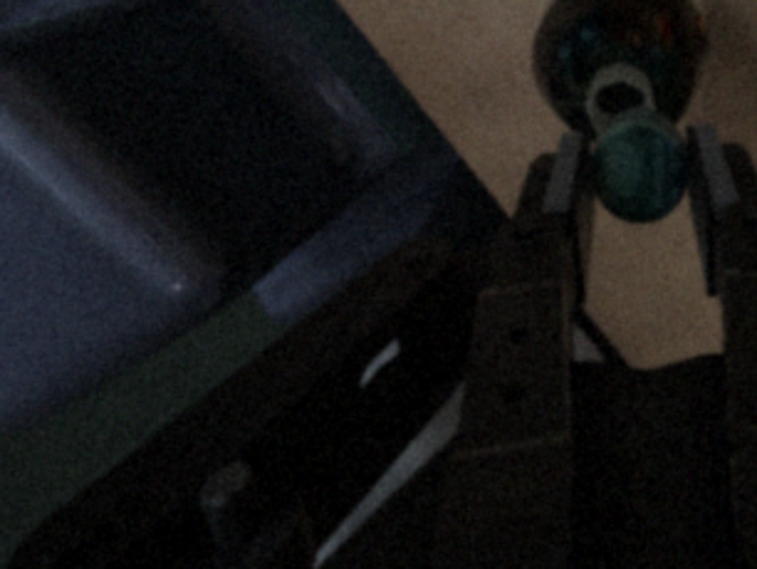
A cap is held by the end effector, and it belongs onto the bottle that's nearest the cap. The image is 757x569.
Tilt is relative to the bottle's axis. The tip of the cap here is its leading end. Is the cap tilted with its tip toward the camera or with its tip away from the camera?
It's tilted 12° with its tip away from the camera.

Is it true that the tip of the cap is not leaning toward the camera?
Yes

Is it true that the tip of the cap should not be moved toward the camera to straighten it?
No

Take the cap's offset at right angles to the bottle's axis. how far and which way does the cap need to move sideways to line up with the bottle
5 mm left

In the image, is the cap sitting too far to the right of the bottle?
Yes

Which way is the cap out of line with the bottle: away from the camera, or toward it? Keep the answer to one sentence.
It is out of line away from the camera.
